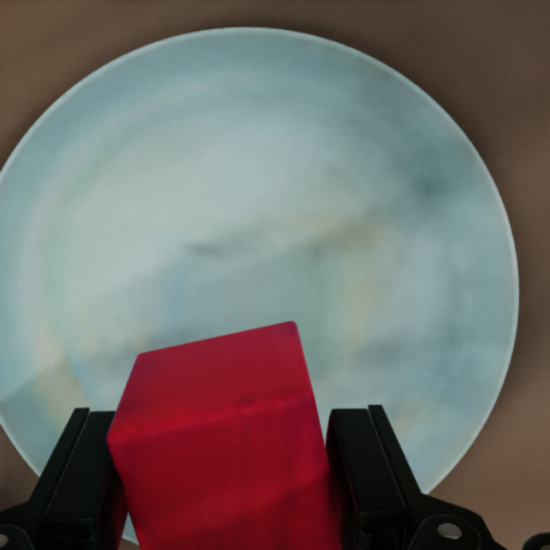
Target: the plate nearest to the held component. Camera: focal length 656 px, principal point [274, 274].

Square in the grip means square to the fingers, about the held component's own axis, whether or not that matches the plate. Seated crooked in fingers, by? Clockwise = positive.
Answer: -13°
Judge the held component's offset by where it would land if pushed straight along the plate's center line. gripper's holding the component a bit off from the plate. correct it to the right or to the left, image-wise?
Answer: to the right
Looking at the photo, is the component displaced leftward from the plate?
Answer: Yes
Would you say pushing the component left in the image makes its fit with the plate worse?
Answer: Yes
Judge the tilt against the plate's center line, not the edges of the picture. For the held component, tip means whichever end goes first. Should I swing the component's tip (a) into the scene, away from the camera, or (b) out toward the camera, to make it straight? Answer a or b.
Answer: a
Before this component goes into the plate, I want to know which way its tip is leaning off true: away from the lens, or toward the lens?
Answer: Toward the lens
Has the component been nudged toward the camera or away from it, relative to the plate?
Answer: Away from it
